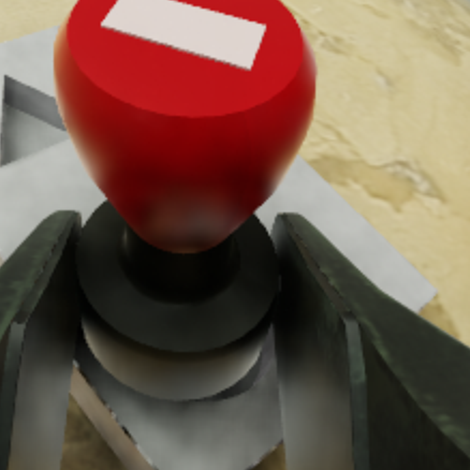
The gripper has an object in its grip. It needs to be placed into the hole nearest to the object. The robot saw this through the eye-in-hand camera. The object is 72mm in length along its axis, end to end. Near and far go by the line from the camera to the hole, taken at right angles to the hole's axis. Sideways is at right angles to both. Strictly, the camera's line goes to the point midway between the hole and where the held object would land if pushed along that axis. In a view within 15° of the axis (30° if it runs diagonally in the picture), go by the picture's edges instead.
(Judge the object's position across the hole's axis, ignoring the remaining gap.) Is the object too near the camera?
Yes
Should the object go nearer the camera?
No
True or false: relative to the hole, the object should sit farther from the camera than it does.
True
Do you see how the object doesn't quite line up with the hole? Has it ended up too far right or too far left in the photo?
It's ended up too far left.
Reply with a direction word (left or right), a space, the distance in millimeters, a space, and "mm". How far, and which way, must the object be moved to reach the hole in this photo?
right 4 mm
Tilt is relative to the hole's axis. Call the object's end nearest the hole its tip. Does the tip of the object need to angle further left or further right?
Further left
